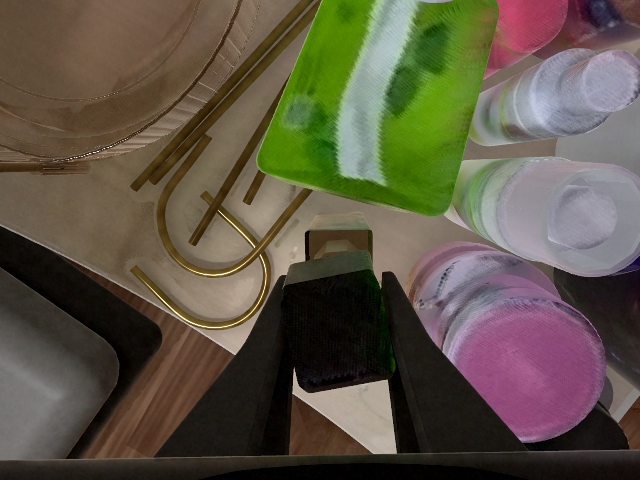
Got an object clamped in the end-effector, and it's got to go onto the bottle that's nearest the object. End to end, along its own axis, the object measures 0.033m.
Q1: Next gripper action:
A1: It's lined up and straight, so slide it straight on.

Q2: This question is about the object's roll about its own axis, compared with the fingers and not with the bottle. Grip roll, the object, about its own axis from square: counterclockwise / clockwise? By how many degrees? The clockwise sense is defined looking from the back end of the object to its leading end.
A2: Counterclockwise, 9°

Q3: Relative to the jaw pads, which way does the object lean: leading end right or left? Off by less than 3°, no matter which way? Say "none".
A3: none

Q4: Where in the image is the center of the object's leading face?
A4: [337, 301]

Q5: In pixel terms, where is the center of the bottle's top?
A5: [338, 278]

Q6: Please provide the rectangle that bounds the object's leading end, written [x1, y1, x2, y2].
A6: [287, 248, 386, 352]

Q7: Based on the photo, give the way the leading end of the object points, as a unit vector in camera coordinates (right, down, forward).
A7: [0.03, -0.15, 0.99]

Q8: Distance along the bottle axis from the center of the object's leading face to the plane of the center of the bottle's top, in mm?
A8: Can't tell exactly from nearly end-on: about 27 to 47 mm. A look from the side would help.

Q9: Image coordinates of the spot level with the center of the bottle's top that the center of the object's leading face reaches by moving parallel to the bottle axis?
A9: [338, 277]

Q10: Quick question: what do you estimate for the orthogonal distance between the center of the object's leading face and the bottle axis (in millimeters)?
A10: 0.4 mm
